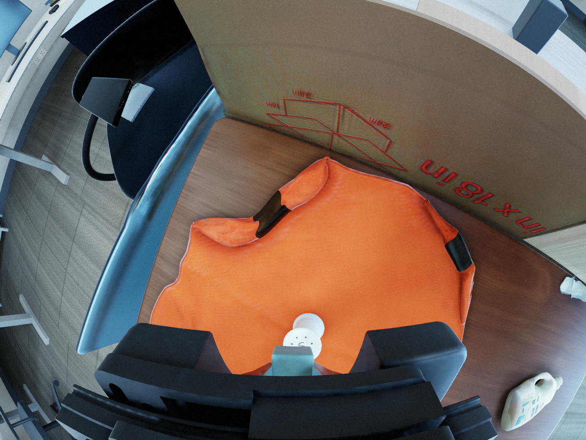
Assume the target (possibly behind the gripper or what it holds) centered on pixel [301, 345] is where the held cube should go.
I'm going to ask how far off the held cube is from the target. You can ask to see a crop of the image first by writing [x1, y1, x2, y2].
[240, 310, 340, 410]
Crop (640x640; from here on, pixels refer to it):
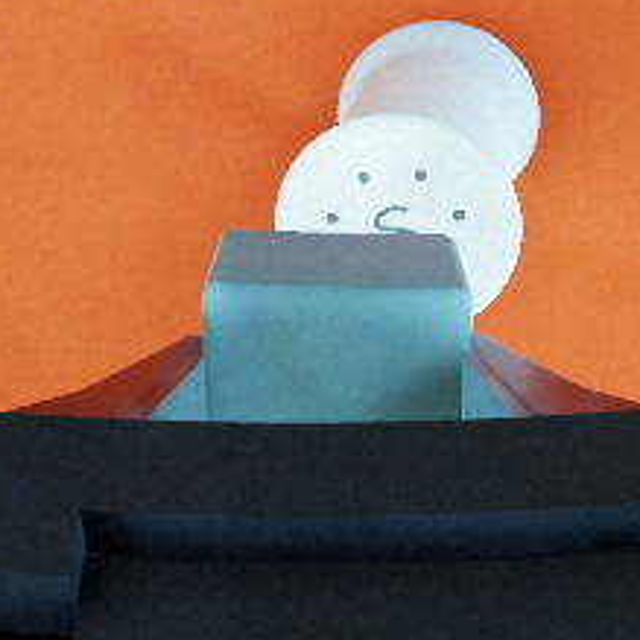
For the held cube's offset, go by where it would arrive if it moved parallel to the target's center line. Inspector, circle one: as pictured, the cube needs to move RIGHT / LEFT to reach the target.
Right
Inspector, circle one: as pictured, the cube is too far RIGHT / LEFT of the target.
Left
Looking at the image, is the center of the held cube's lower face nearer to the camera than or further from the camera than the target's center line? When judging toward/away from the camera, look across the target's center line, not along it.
further
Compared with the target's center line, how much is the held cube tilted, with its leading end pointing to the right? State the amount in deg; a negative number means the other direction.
-6
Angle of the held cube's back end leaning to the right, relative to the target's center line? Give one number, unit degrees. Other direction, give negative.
6
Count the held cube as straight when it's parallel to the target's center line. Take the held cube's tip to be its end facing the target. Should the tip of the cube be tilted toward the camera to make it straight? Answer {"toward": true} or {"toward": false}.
{"toward": true}
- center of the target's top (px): (396, 230)
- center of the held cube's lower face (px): (335, 335)
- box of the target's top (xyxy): [275, 116, 520, 338]
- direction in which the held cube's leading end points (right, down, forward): [0.00, 0.26, 0.97]
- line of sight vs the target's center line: 22 deg
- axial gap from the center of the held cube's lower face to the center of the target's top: 27.5 mm
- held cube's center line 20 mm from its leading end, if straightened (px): (300, 420)
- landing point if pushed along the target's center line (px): (372, 242)
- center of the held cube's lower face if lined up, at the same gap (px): (362, 321)
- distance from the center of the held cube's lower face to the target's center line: 3.3 mm
